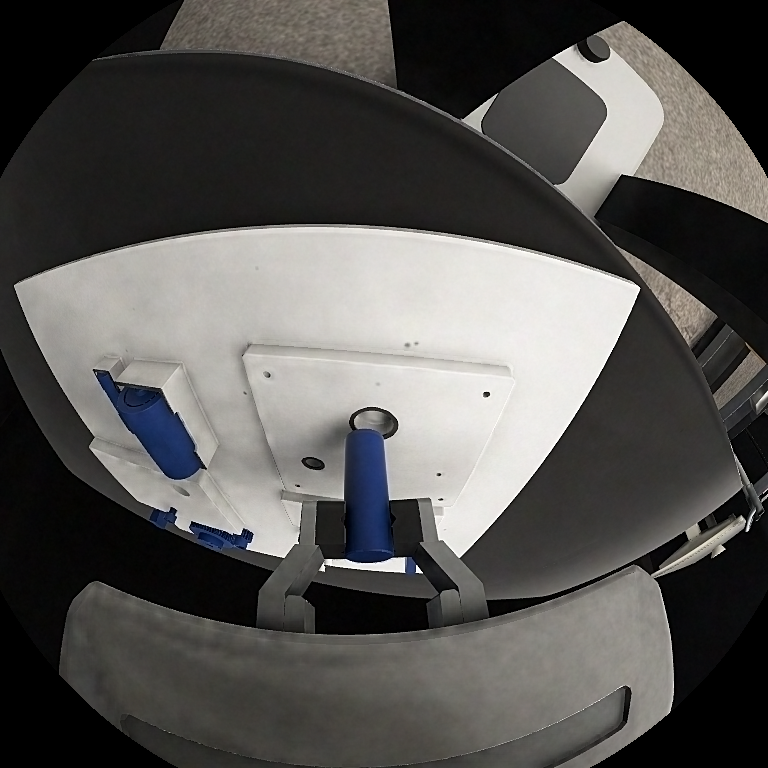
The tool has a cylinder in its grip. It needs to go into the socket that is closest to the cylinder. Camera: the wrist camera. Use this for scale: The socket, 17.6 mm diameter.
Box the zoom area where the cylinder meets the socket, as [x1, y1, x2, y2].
[240, 320, 480, 560]
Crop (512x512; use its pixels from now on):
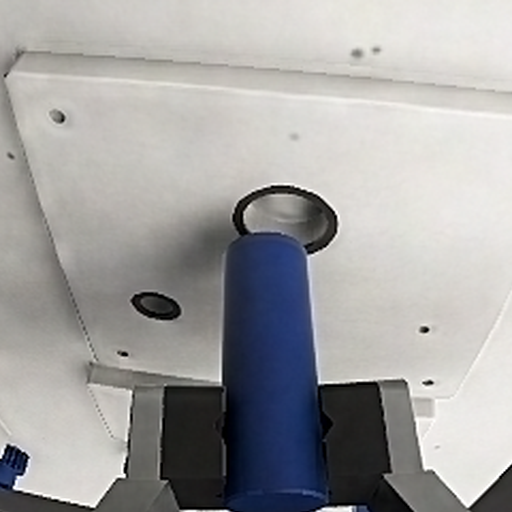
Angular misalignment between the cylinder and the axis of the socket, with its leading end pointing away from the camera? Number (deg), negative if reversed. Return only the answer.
0
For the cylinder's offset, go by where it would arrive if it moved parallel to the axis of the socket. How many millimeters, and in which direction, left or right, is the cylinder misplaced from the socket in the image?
3 mm, left
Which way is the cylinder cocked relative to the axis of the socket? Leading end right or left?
Left
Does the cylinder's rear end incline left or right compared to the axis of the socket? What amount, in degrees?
7° right
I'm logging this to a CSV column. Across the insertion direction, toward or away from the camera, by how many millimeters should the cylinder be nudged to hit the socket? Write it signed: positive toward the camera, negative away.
-2
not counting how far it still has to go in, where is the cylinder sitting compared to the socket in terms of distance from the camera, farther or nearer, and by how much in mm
nearer, 2 mm
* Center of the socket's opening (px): (285, 223)
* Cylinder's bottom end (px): (265, 256)
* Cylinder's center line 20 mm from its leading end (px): (268, 344)
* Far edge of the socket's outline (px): (281, 249)
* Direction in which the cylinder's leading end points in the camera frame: [-0.07, -0.66, 0.75]
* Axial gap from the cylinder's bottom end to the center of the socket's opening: 1.1 cm
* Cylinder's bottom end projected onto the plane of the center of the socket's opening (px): (270, 216)
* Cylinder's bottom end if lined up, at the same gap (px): (280, 263)
